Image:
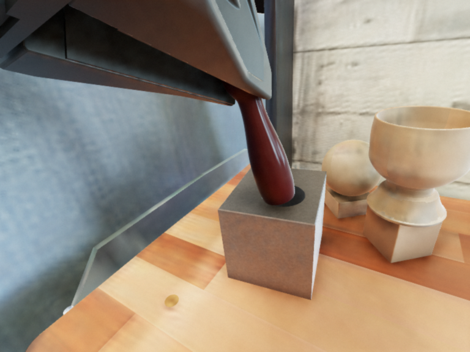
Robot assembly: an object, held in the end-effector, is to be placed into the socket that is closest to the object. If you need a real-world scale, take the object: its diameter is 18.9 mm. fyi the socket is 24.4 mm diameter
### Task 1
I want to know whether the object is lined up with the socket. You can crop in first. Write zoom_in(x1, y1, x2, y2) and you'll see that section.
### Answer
zoom_in(150, 40, 380, 270)
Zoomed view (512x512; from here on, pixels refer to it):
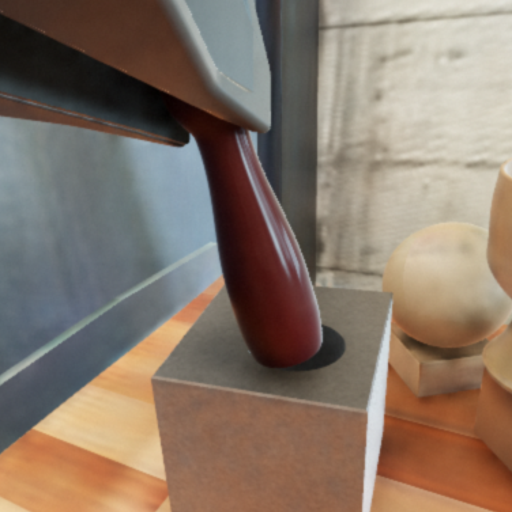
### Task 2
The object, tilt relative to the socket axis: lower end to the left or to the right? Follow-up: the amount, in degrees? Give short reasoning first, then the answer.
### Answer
Lower end at (287, 348)
50 mm back along its center line: (226, 147)
If it were straight, that would be at (283, 135)
The difference has a component of 57.1 px to the left
At about 5.0 px/mm, that's 57.1 / 5.0 = 11.4 mm
Its upper end leans asin(11.4 / 50) = 13° that way, so its lower end points to the right
Final answer: right, 13 degrees
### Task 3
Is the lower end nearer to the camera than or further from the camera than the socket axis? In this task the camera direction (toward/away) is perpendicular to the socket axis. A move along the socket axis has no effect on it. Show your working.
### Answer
Lower end at (287, 348), socket at (295, 344)
Gap along the axis ≈ 3.6 mm
Pushed straight in, it lands at (287, 361)
Its miss has a component of 16.8 px nearer to the camera
Scale that way ≈ 2.16 px/mm
Offset = 16.8 / 2.16 = 7.8 mm
Final answer: nearer
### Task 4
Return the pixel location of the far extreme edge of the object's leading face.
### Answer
(287, 329)
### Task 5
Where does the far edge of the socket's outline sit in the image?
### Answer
(295, 320)
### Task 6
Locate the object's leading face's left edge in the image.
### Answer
(252, 355)
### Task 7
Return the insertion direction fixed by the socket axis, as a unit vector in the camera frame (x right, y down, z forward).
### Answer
[0.10, 0.89, 0.45]
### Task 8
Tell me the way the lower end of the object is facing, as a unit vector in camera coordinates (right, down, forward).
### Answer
[0.32, 0.85, 0.42]
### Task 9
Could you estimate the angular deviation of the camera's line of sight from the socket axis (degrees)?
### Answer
58 degrees
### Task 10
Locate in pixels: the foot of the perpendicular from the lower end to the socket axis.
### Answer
(295, 331)
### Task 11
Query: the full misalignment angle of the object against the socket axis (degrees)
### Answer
13 degrees
